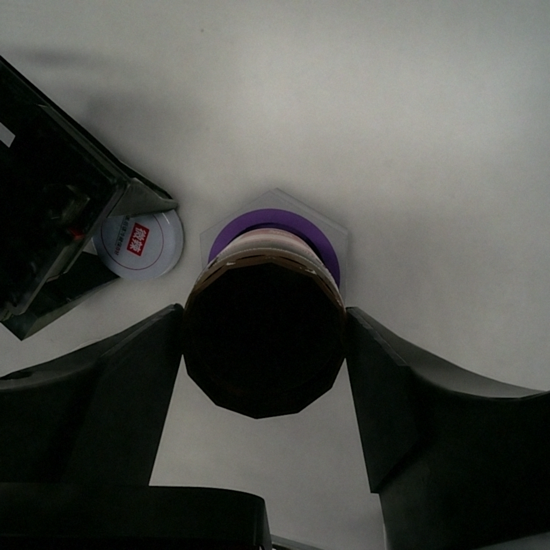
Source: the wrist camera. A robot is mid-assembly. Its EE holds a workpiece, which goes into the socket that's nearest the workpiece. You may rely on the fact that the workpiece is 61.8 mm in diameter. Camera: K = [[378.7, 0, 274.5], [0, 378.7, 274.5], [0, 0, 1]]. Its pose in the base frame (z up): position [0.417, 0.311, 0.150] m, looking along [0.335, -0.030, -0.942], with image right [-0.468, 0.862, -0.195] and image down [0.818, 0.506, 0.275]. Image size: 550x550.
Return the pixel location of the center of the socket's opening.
(271, 276)

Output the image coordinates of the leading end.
(268, 281)

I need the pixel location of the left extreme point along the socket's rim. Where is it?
(219, 273)

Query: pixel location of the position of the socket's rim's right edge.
(326, 279)

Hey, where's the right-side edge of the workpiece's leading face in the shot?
(319, 282)

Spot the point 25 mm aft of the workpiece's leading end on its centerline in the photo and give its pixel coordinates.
(267, 291)

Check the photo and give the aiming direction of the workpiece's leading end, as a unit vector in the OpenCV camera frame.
[0.00, -0.19, 0.98]

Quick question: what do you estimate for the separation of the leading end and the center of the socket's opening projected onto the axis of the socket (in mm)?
11.8 mm

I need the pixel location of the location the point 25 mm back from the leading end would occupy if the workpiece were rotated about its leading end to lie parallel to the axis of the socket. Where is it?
(258, 296)

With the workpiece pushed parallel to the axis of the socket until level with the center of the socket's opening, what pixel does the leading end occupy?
(272, 276)

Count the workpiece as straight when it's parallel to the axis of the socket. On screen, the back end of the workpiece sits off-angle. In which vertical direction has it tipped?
Up

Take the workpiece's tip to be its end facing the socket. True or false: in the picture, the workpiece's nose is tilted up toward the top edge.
False

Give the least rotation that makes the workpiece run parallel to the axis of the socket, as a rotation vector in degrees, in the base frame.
[7, 10, 0]

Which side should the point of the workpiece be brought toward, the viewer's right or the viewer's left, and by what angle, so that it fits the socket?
The viewer's right, 11.3°

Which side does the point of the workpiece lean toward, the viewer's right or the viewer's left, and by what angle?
The viewer's left, 11.3°

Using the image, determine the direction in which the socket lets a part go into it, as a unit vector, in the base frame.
[0.00, 0.00, -1.00]

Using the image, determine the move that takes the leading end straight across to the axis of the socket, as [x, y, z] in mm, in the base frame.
[0.6, -0.3, 0.0]
